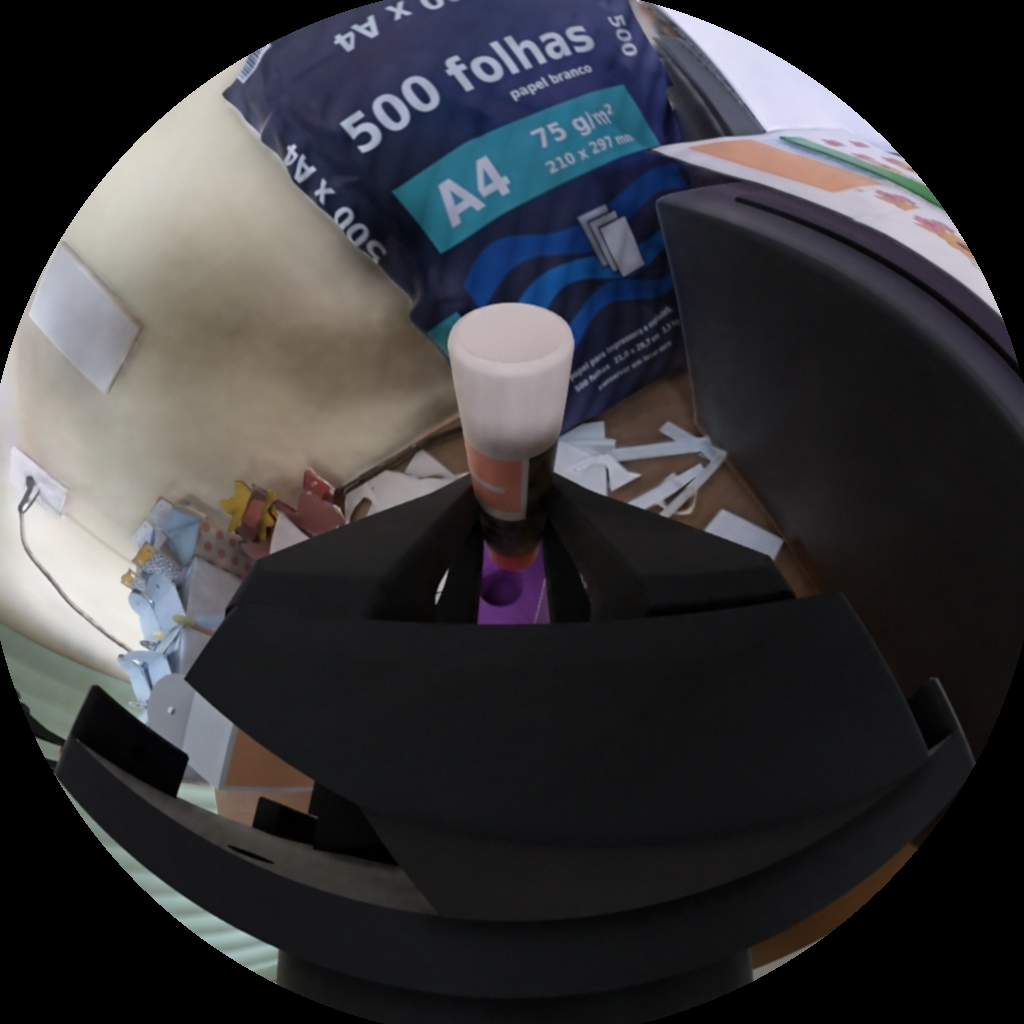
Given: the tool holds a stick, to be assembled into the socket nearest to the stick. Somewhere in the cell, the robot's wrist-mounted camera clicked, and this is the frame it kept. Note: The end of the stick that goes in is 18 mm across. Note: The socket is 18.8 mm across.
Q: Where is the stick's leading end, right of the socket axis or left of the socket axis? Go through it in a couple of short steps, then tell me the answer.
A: Leading end at (513, 547), socket at (500, 584)
Gap along the axis ≈ 28.2 mm
Pushed straight in, it lands at (514, 578)
Its miss has a component of 14.1 px right
Scale that way ≈ 2.5 px/mm
Offset = 14.1 / 2.5 = 5.6 mm
Final answer: Right
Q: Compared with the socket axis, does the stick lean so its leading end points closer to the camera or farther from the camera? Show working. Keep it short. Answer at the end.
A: If it were straight, the stick would be seen about 26° from end-on
It's seen about 22° from end-on
Its back end leans 26 - 22 = 4° closer to the camera, so its leading end points farther from the camera
Final answer: Farther
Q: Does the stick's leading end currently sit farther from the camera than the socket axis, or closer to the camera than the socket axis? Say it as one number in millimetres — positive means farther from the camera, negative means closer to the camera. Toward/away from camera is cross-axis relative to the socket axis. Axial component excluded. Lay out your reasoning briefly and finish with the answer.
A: Leading end at (513, 547), socket at (500, 584)
Gap along the axis ≈ 28.2 mm
Pushed straight in, it lands at (514, 578)
Its miss has a component of 4.1 px farther from the camera
Scale that way ≈ 2.32 px/mm
Offset = 4.1 / 2.32 = 1.8 mm
Final answer: 1.8
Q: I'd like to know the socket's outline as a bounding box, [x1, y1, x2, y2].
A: [476, 562, 523, 606]
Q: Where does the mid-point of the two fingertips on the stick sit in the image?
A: (512, 489)
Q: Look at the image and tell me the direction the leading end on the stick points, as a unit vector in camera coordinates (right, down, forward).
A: [0.01, 0.46, 0.89]
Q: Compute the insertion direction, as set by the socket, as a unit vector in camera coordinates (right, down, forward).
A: [0.02, 0.53, 0.85]
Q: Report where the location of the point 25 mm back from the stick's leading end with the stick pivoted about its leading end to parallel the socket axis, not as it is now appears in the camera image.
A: (511, 507)
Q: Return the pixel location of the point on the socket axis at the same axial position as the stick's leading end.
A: (496, 554)
